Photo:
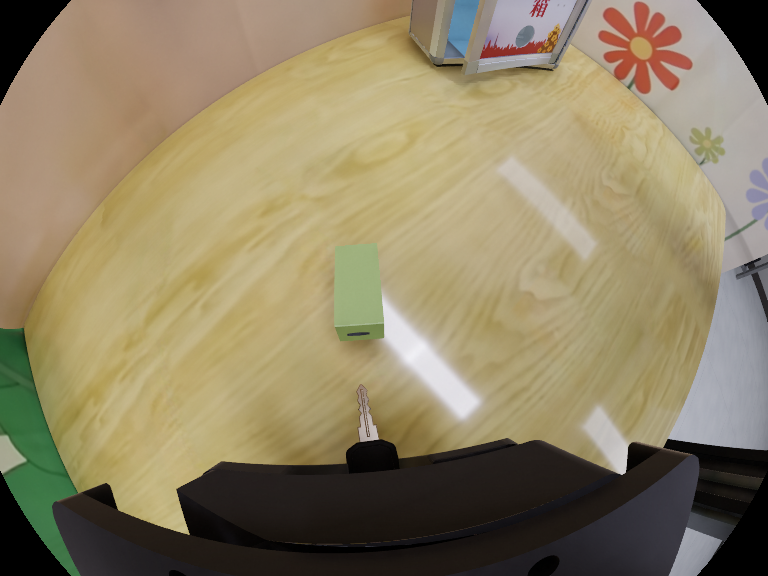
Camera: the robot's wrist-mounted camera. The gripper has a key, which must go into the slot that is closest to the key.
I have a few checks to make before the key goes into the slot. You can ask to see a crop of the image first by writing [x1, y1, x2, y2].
[290, 290, 430, 430]
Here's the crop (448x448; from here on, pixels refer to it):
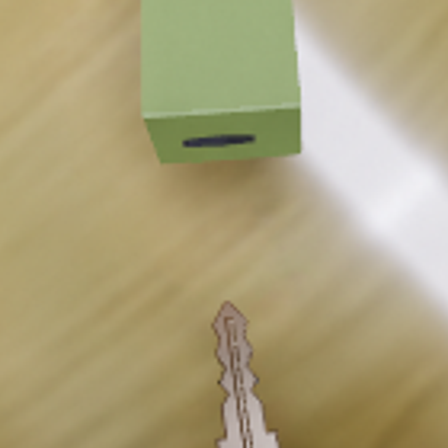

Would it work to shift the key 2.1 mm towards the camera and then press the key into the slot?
No. Tilt the key's back end 4.5° left, pivoting on its leading end. Then make that move, and push it straight in.
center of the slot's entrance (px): (218, 141)
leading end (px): (226, 302)
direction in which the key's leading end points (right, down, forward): [-0.16, -0.85, 0.50]
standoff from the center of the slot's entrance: 22.8 mm
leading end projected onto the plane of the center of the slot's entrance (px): (218, 147)
